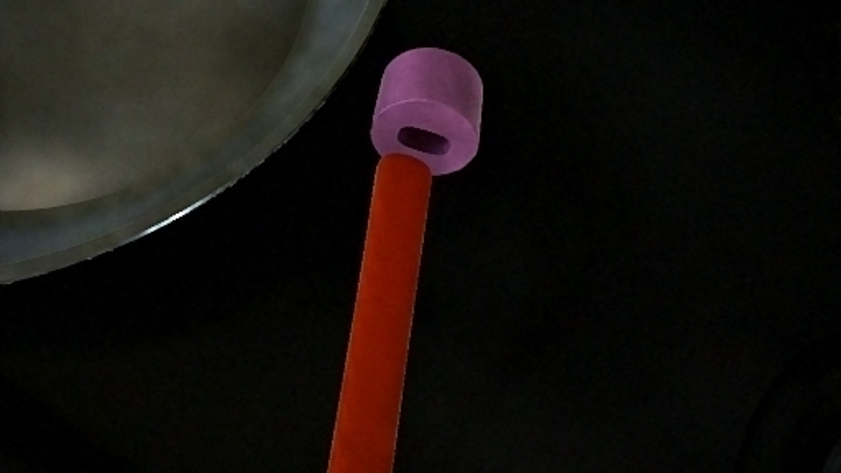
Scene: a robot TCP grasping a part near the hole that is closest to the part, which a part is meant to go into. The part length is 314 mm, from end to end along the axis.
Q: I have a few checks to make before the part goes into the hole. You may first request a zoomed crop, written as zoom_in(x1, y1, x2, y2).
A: zoom_in(300, 20, 630, 350)
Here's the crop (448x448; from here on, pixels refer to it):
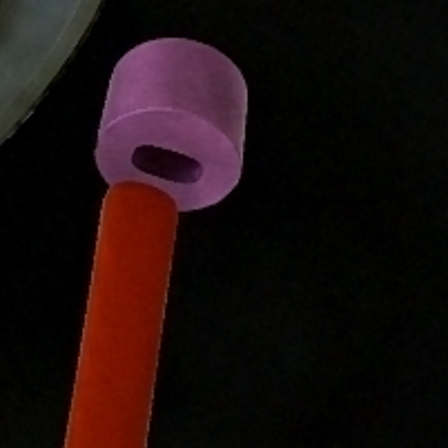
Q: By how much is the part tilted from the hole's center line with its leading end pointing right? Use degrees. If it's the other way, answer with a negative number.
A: -1
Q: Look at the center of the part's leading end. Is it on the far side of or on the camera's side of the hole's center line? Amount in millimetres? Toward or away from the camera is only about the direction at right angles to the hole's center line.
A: 7 mm to the camera's side
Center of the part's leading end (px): (143, 188)
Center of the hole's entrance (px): (167, 165)
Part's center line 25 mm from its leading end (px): (129, 283)
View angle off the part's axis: 51 degrees
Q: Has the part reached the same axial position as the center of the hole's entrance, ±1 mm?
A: No
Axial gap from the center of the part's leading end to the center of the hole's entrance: 14 mm
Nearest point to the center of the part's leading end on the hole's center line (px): (160, 211)
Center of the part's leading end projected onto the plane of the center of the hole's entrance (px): (151, 141)
